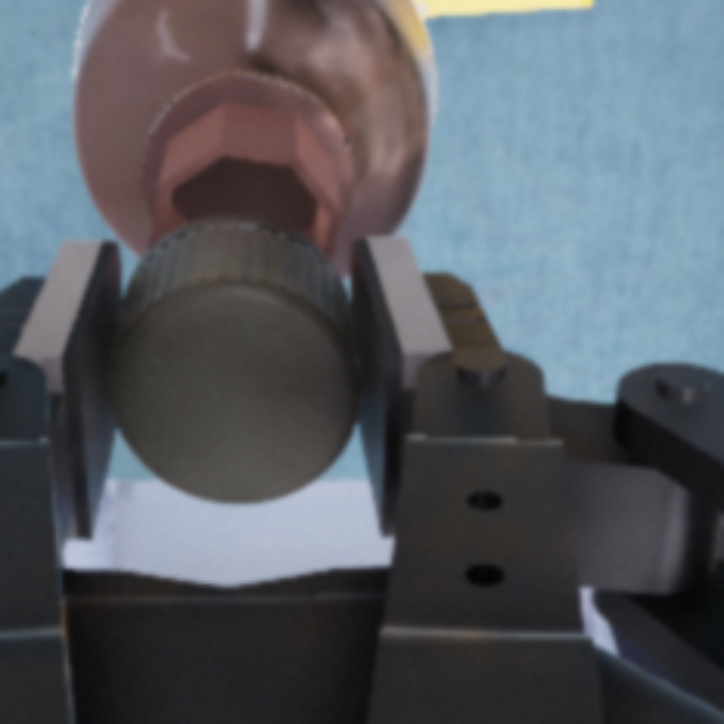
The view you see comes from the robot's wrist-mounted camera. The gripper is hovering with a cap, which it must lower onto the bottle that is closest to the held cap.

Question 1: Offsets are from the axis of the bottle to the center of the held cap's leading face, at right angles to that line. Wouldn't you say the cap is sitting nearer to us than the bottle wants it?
No
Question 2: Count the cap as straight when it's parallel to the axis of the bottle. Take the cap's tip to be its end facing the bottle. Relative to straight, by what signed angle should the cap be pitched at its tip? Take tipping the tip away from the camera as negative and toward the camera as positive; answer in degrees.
+4°
